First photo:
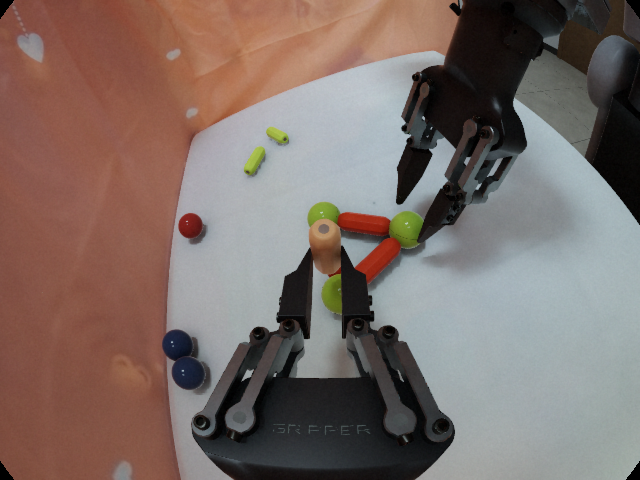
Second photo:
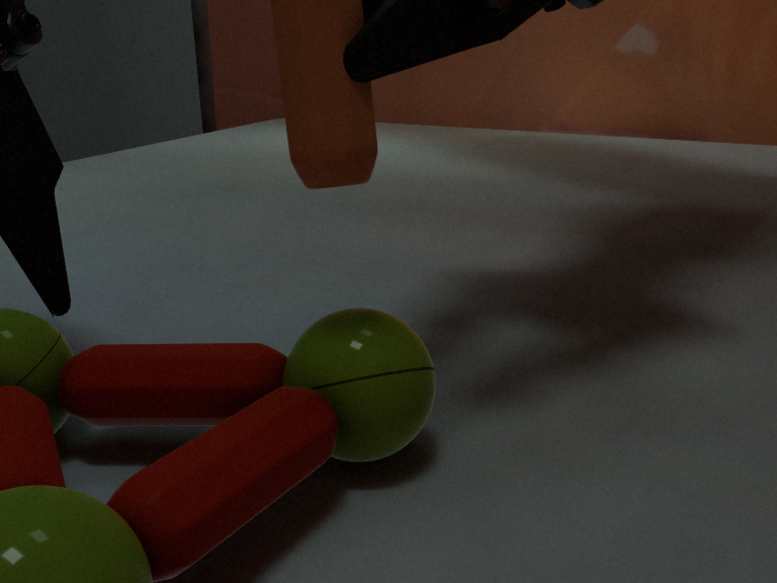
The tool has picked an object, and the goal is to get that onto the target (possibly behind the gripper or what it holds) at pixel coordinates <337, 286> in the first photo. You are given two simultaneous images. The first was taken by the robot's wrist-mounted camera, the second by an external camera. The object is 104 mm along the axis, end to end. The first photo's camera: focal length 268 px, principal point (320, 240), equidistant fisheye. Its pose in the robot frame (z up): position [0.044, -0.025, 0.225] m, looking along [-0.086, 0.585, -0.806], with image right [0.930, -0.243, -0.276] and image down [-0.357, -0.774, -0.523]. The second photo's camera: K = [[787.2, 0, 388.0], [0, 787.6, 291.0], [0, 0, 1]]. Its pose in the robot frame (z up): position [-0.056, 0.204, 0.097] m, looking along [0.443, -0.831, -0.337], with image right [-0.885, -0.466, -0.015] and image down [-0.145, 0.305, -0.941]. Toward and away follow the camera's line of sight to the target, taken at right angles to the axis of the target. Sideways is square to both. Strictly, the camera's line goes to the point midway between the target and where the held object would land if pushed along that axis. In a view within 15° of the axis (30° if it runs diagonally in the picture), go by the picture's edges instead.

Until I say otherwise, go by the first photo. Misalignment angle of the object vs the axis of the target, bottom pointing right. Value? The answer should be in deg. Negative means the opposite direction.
-8
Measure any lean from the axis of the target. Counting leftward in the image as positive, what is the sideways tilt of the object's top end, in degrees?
-8°
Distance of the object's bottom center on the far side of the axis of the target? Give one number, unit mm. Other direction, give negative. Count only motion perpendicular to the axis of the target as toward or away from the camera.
+8.1
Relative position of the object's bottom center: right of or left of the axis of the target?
Left
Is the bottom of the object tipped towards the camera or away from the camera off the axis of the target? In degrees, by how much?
Away, 10°
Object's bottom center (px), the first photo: (329, 278)
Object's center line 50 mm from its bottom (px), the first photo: (326, 251)
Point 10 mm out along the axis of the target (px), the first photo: (334, 281)
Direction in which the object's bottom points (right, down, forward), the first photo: [0.08, 0.47, 0.88]
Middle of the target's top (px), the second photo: (357, 313)
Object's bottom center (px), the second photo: (352, 313)
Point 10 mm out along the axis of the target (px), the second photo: (356, 270)
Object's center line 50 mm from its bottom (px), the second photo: (324, 68)
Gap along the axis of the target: 3.1 mm
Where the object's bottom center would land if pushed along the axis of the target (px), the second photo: (353, 327)
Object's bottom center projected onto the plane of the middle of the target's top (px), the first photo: (330, 279)
